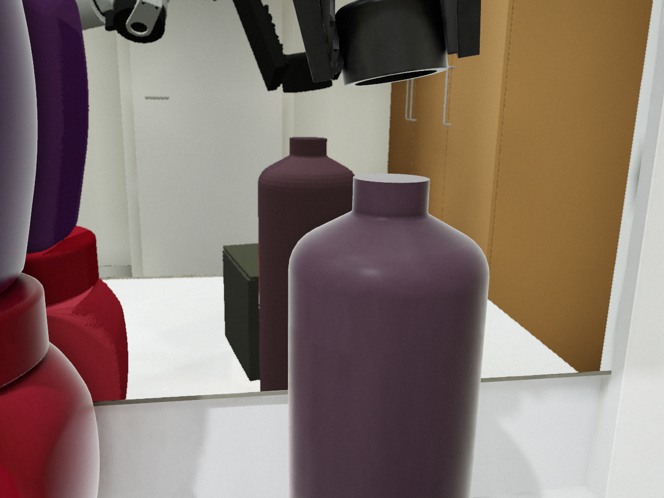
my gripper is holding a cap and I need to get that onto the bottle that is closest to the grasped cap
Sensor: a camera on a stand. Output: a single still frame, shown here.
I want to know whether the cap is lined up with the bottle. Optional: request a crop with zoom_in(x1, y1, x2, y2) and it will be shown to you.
zoom_in(250, 0, 530, 280)
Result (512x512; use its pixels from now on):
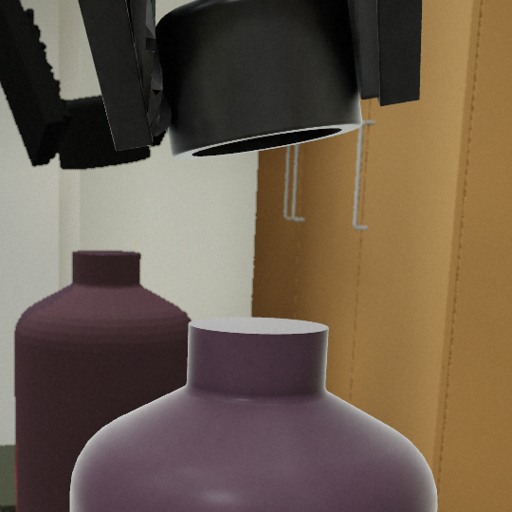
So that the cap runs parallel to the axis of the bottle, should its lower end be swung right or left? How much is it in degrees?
left, 10°
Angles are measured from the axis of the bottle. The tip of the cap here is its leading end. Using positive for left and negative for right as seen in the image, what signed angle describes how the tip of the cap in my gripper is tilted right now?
-10°
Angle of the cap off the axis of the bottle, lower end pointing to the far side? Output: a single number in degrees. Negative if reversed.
-2
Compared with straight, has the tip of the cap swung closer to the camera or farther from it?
closer
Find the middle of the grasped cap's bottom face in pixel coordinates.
(266, 142)
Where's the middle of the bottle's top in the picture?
(258, 325)
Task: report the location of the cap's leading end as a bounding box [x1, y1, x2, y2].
[172, 124, 362, 159]
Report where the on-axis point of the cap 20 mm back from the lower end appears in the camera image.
(250, 25)
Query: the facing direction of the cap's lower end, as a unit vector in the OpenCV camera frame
[0.15, 0.97, 0.18]
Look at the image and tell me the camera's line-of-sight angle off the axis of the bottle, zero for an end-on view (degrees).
83°
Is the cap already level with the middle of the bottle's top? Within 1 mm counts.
no
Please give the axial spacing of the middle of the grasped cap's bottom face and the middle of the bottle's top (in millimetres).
32.7 mm
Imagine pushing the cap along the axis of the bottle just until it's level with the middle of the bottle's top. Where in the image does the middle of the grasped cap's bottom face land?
(258, 326)
